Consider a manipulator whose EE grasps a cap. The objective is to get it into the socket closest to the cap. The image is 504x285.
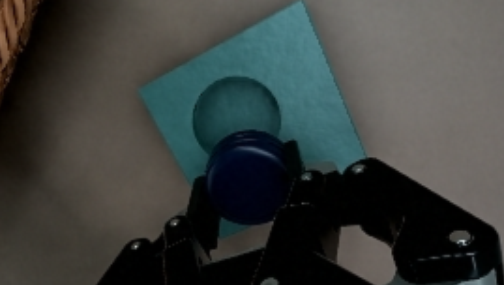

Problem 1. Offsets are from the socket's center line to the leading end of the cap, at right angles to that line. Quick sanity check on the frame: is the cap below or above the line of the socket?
Below
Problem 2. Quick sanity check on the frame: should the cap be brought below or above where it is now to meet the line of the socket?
Above
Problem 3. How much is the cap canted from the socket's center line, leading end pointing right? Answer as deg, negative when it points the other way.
-1
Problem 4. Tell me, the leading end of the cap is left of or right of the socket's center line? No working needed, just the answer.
right
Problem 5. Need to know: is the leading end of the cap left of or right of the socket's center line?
right
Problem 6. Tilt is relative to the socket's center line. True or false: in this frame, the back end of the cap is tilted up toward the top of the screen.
False
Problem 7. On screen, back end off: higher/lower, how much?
Lower, 11°
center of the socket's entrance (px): (236, 122)
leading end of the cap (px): (250, 169)
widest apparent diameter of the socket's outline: 89 px
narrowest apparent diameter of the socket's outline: 88 px
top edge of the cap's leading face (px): (251, 129)
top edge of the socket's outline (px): (237, 75)
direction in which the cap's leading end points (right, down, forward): [0.08, -0.53, 0.85]
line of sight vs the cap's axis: 29 deg
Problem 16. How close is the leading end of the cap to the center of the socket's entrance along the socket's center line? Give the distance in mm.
Can't tell exactly when looking along the axis: about 0 to 20 mm. A side view would settle it.
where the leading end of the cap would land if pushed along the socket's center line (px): (250, 164)
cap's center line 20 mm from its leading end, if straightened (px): (249, 182)
